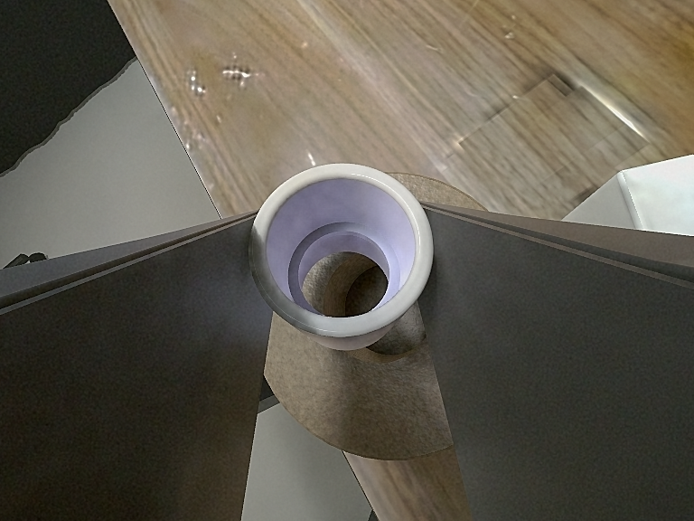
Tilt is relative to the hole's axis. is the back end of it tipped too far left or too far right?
right

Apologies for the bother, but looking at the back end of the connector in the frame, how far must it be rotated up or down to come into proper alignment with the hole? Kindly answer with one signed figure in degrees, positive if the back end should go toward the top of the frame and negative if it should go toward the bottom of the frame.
-7°

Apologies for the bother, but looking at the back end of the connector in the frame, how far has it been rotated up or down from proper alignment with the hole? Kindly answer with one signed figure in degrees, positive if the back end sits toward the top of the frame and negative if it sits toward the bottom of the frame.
+7°

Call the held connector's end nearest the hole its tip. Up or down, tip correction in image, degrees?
Up 7°

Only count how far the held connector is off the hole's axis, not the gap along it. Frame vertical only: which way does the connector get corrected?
Toward the bottom

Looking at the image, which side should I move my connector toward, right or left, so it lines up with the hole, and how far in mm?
Right, 9 mm

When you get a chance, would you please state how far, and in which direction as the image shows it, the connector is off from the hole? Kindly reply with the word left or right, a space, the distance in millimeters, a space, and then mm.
left 9 mm
